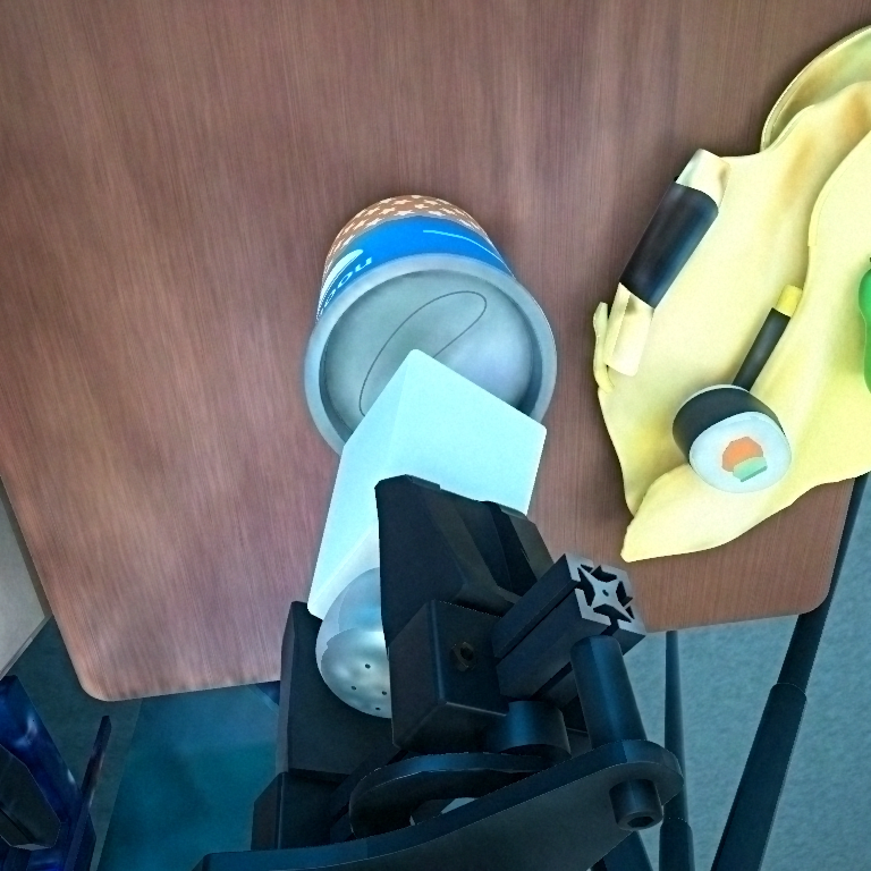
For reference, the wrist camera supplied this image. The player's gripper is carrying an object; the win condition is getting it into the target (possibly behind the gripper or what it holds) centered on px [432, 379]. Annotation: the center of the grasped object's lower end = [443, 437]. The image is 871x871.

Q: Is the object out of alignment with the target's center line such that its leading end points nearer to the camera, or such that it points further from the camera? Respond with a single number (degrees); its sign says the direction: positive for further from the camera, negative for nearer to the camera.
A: -3
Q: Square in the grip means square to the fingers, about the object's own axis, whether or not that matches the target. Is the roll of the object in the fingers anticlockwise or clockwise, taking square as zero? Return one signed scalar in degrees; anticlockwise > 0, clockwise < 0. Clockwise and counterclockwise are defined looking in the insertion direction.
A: -2
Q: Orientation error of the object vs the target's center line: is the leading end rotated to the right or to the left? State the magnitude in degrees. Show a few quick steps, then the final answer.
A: Leading end at [443, 437]
50 mm back along its center line: [407, 588]
If it were straight, that would be at [475, 567]
The difference has a component of 72.1 px to the left
At about 5.38 px/mm, that's 72.1 / 5.38 = 13.4 mm
Its back end leans asin(13.4 / 50) = 16° that way, so its leading end points to the right
Final answer: right, 16 degrees
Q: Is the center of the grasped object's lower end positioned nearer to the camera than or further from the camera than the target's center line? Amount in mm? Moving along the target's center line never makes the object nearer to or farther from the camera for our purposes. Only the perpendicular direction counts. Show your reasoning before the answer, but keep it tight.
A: Leading end at [443, 437], target at [432, 379]
Gap along the axis ≈ 24.9 mm
Pushed straight in, it lands at [431, 391]
Its miss has a component of 11.5 px further from the camera
Scale that way ≈ 3.44 px/mm
Offset = 11.5 / 3.44 = 3.3 mm
Final answer: further, 3.3 mm
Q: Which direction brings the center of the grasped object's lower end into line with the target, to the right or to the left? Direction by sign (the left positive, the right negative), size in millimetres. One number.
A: -1.0
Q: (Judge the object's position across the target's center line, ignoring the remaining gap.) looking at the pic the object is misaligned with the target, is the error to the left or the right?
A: to the left
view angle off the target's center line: 26 degrees
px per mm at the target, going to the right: 3.8
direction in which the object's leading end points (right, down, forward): [0.14, -0.56, 0.81]
